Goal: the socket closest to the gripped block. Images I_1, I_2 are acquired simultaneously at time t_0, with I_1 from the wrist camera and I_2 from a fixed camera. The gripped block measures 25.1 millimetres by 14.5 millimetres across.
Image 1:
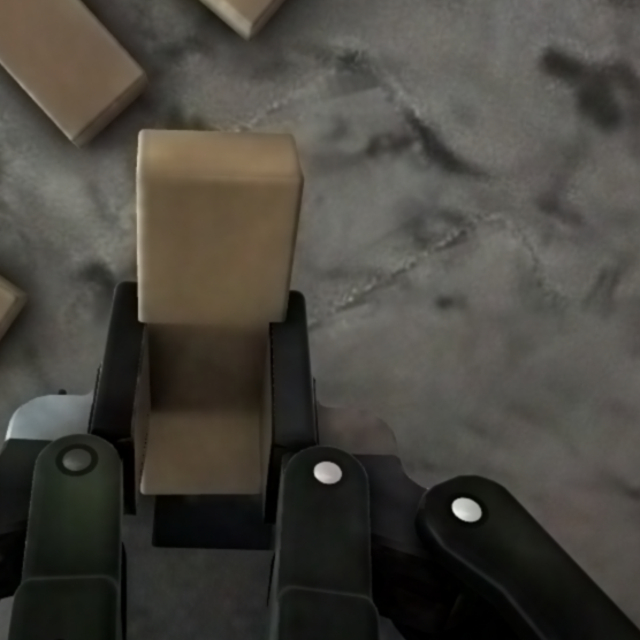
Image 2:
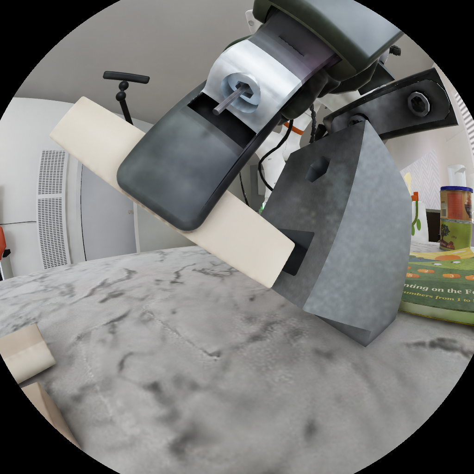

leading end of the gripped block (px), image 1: [200, 468]
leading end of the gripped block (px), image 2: [263, 259]
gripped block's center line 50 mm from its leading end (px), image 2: [131, 169]
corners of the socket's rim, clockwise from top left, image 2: [274, 228], [315, 232], [295, 276], [259, 259]
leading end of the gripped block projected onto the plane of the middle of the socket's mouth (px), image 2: [279, 268]
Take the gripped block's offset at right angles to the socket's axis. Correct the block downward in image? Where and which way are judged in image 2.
No
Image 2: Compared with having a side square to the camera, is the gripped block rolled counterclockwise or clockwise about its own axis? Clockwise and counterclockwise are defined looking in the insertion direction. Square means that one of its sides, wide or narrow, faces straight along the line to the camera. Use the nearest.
counterclockwise
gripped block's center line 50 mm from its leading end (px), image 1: [211, 281]
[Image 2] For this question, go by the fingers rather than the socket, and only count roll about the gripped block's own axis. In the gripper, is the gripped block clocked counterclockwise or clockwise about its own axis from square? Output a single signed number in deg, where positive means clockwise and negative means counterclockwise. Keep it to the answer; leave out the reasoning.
-4
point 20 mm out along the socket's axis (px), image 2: [238, 222]
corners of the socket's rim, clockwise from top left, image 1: [155, 491], [275, 494], [279, 550], [151, 547]
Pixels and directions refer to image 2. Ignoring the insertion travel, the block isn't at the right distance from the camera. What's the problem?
It's too close to the camera.
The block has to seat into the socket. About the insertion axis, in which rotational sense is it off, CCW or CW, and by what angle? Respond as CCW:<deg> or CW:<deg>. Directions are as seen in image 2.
CCW:3
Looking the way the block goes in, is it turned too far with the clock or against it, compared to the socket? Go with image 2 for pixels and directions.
Against it
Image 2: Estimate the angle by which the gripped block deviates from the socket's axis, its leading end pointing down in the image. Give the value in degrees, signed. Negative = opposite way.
6
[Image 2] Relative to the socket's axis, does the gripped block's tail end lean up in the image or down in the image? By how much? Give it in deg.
up, 6 deg
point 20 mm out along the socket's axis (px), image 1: [220, 449]
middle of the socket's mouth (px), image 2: [283, 248]
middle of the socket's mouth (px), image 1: [215, 519]
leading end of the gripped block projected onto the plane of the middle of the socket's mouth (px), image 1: [199, 494]
